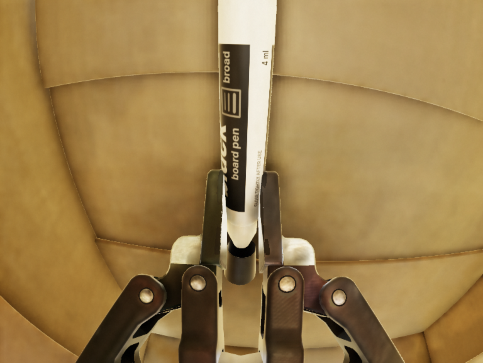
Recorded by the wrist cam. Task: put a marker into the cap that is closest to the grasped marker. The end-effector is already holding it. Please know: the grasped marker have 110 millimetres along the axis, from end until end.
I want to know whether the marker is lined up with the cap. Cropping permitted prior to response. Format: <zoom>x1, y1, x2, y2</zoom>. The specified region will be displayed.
<zoom>200, 180, 330, 310</zoom>
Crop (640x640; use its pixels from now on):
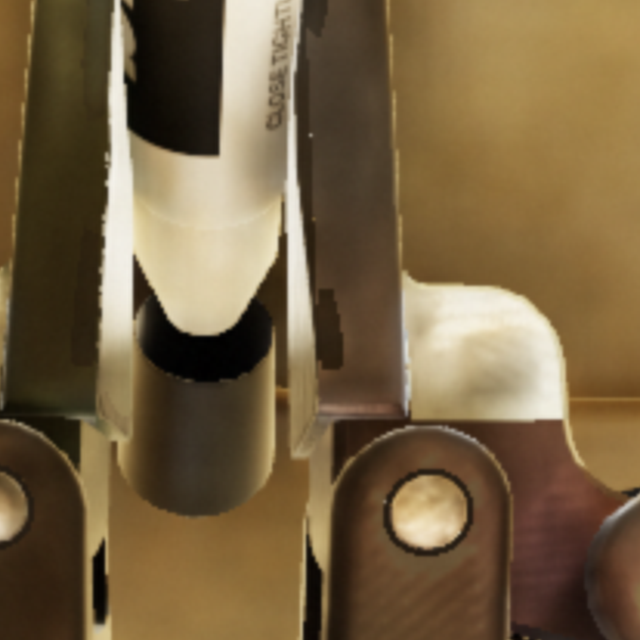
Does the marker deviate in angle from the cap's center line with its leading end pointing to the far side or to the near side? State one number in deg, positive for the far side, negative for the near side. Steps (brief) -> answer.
Leading end at (203, 306)
30 mm back along its center line: (209, 80)
If it were straight, that would be at (218, 79)
The difference has a component of 1.1 px to the near side
At about 6.9 px/mm, that's 1.1 / 6.9 = 0.2 mm
Its tail end leans asin(0.2 / 30) = 0° that way
Answer: 0
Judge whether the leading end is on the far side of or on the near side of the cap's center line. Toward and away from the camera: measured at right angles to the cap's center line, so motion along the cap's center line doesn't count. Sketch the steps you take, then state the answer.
Leading end at (203, 306), cap at (204, 330)
Gap along the axis ≈ 1.7 mm
Pushed straight in, it lands at (203, 316)
Its miss has a component of 13.3 px to the far side
Scale that way ≈ 7.14 px/mm
Offset = 13.3 / 7.14 = 1.9 mm
Answer: Far side
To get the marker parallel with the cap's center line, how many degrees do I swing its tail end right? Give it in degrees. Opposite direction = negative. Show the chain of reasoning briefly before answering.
Leading end at (203, 306)
30 mm back along its center line: (209, 80)
If it were straight, that would be at (218, 79)
The difference has a component of 8.7 px left
At about 11.28 px/mm, that's 8.7 / 11.28 = 0.8 mm
Its tail end leans asin(0.8 / 30) = 2° that way, so its leading end points right
Answer: +2
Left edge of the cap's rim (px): (135, 325)
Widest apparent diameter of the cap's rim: 137 px
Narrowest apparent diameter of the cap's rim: 102 px
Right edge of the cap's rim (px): (273, 334)
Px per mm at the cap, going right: 9.5
